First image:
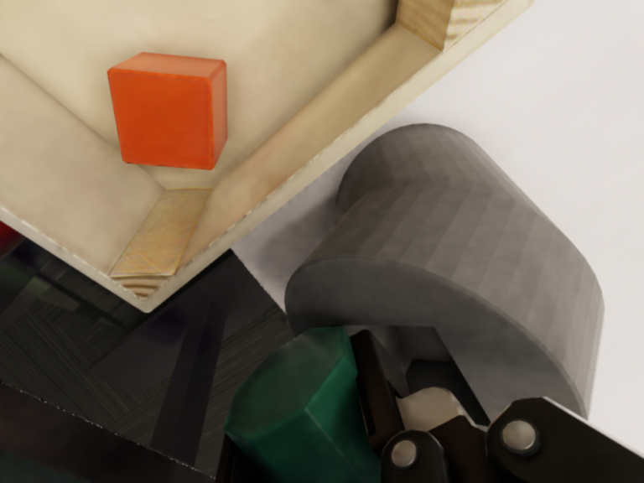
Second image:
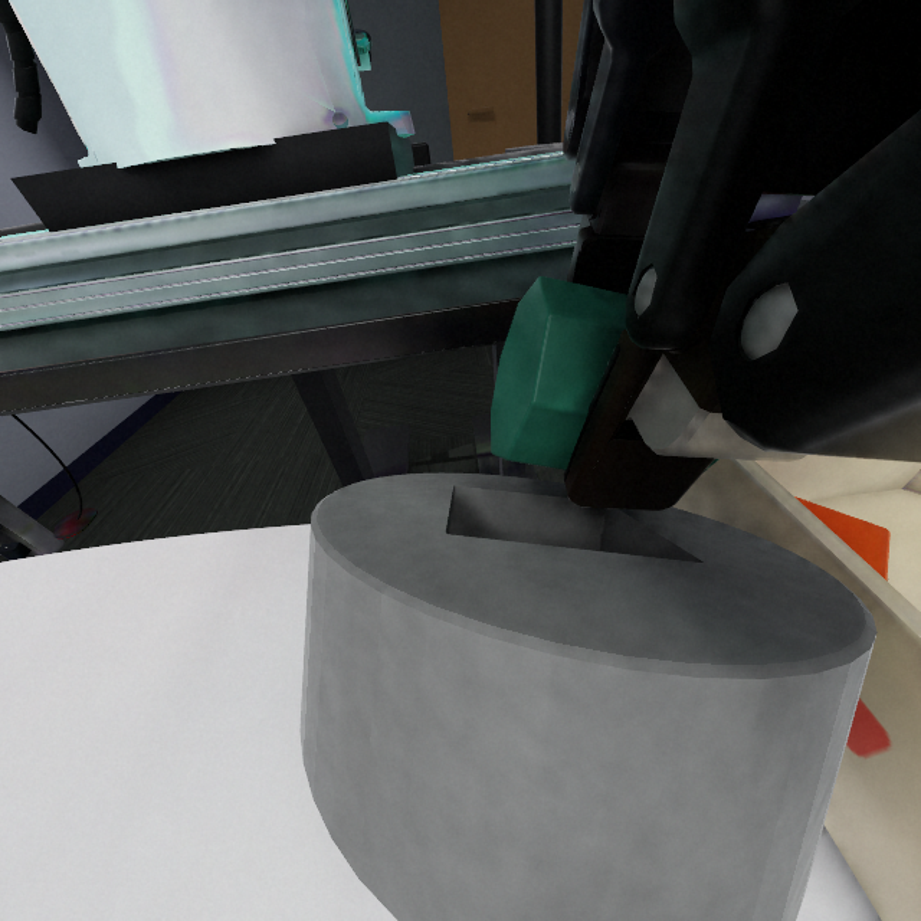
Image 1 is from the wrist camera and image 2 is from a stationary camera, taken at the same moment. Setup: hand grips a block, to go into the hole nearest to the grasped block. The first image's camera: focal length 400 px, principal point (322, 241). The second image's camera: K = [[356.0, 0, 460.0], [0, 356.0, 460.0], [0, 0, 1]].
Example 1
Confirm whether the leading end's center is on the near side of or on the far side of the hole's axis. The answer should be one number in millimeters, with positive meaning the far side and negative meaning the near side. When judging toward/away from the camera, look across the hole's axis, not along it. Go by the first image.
-0.7
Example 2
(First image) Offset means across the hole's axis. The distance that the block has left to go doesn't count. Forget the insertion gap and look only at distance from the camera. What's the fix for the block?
Move it away from the camera.
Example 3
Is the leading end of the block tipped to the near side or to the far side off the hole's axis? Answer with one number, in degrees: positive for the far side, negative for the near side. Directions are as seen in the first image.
0.4
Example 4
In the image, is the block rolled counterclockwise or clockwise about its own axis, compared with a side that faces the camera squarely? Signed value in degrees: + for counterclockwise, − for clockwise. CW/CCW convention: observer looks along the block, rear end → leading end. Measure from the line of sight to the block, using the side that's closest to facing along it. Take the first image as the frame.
-33.8
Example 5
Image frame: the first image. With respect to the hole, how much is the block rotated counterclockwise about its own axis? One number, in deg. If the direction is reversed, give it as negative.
6.6
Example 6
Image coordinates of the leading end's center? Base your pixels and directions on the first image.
(362, 376)
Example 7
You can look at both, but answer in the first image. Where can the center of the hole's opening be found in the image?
(407, 373)
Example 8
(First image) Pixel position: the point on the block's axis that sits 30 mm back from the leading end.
(299, 465)
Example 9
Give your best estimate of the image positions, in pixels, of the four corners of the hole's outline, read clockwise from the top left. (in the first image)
(328, 323), (433, 326), (496, 429), (388, 406)
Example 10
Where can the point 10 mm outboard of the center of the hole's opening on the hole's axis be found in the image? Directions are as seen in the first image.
(393, 400)
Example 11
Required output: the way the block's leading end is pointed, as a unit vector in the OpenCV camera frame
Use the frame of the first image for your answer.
[0.59, -0.56, 0.57]
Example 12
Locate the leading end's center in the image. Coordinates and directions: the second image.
(580, 471)
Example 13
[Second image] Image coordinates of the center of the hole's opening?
(546, 514)
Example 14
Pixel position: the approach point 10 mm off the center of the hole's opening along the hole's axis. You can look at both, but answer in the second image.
(553, 468)
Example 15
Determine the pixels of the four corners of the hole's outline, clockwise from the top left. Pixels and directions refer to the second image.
(453, 485), (608, 502), (705, 563), (442, 534)
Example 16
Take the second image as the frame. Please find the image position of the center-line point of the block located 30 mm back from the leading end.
(607, 339)
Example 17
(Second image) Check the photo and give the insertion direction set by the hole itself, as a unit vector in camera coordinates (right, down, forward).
[-0.10, 0.99, 0.13]
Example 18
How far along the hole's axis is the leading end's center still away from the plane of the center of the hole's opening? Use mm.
9.0 mm
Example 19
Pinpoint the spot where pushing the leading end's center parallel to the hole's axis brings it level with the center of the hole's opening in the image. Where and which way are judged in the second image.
(575, 509)
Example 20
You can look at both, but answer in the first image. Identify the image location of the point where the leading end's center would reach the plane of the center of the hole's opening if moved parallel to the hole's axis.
(376, 353)
